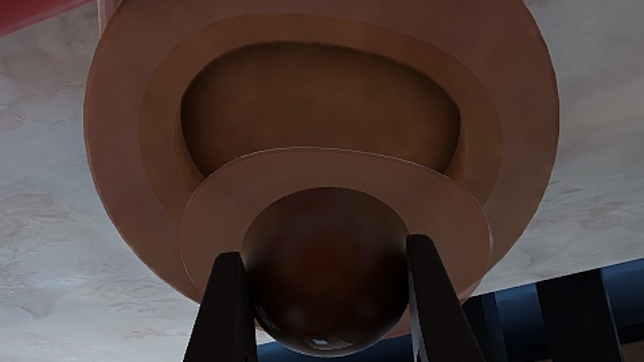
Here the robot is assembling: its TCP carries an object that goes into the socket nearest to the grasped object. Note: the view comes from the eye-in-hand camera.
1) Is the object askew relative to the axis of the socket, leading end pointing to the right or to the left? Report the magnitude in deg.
1 deg left

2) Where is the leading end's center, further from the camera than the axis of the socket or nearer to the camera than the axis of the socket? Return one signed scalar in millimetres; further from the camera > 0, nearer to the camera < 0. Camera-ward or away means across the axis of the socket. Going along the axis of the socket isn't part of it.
6

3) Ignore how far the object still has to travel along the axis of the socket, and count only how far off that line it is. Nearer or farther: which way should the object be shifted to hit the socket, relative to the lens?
Nearer

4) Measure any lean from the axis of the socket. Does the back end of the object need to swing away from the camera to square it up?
No

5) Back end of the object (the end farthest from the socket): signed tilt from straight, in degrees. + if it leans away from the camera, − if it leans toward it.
6°

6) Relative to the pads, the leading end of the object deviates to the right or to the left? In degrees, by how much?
0 deg
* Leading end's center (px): (337, 246)
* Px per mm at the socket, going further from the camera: 5.1
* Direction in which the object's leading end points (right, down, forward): [-0.02, -0.63, 0.78]
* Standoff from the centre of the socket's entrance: 22 mm
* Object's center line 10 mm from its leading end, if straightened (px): (338, 282)
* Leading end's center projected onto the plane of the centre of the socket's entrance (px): (334, 179)
